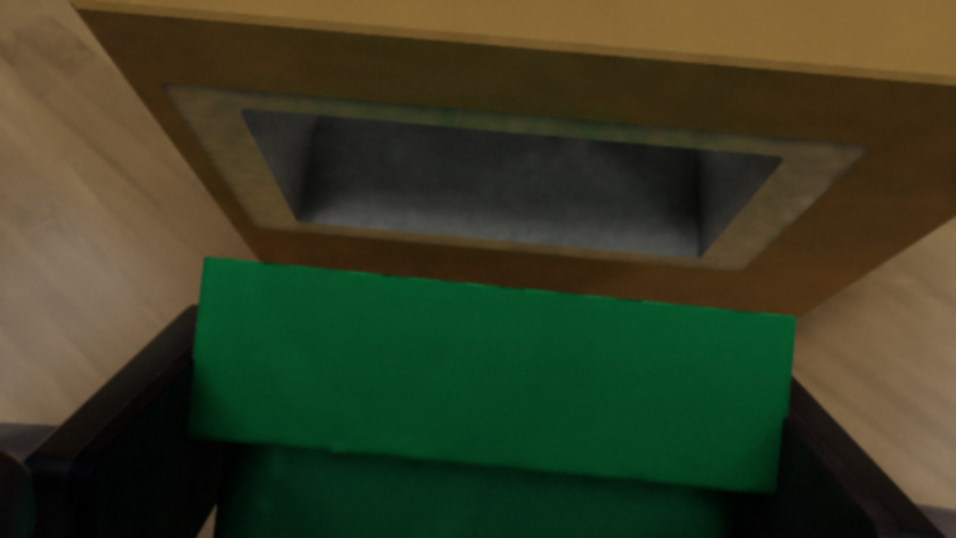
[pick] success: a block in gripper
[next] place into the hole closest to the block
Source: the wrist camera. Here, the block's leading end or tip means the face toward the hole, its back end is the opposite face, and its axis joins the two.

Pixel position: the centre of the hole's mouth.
[503, 194]
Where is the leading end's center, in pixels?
[496, 287]
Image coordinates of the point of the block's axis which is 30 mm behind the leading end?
[472, 526]
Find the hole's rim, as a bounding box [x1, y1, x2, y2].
[237, 107, 786, 258]
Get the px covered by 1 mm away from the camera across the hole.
3.3
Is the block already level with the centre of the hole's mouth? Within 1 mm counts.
no
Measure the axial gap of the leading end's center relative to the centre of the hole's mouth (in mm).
15 mm
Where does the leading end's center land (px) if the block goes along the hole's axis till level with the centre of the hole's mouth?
[504, 185]
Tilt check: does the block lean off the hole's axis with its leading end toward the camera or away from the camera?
toward
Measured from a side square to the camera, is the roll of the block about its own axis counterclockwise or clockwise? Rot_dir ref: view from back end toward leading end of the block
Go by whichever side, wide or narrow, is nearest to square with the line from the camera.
clockwise
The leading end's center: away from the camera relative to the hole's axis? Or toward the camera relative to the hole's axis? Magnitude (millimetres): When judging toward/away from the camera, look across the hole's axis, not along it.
toward, 3 mm
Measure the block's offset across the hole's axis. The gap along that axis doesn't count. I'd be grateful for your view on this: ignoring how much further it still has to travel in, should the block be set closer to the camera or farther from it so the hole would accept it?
farther
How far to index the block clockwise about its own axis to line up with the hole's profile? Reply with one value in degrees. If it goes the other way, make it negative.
-1
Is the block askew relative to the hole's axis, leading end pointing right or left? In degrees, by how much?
right, 1°
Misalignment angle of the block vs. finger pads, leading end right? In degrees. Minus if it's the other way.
0
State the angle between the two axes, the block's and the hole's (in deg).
19°
